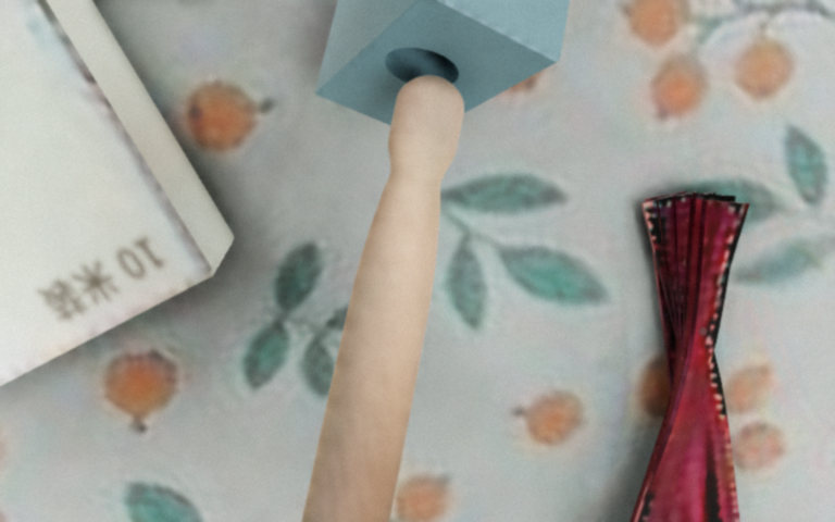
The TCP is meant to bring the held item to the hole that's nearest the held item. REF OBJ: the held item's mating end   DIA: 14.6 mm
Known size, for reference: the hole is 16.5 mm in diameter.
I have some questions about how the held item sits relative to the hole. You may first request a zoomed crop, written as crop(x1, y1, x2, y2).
crop(220, 0, 600, 380)
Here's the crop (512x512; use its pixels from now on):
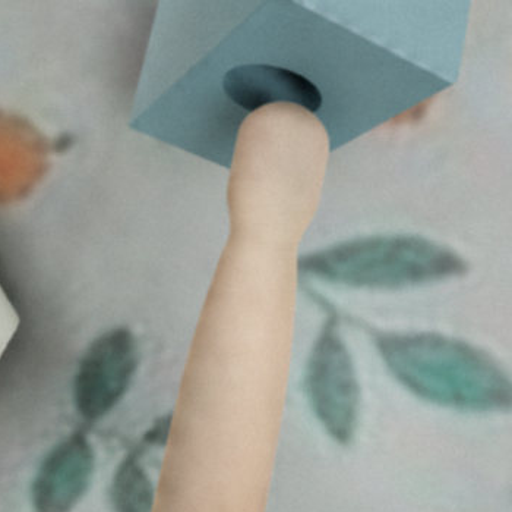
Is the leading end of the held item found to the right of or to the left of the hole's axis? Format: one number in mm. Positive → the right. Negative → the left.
3.5
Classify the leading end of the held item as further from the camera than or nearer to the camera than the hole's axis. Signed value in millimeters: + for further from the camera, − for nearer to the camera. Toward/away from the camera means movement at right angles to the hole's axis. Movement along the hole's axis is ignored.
-2.4
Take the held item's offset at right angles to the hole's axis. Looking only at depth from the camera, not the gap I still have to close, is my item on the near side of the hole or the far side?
It's on the near side.
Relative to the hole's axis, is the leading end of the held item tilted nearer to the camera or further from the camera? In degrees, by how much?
3° nearer
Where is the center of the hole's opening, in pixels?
x=271, y=92
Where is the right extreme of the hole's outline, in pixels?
x=321, y=103
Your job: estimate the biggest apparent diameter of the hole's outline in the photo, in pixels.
102
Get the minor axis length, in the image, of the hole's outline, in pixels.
50
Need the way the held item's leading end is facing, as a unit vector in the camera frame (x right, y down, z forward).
[0.19, -0.96, 0.18]
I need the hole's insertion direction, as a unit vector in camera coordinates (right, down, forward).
[0.19, -0.95, 0.23]
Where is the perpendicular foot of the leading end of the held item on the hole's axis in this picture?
x=268, y=108
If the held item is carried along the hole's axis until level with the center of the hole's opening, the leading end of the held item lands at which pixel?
x=294, y=90
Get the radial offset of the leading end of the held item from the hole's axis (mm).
4.2
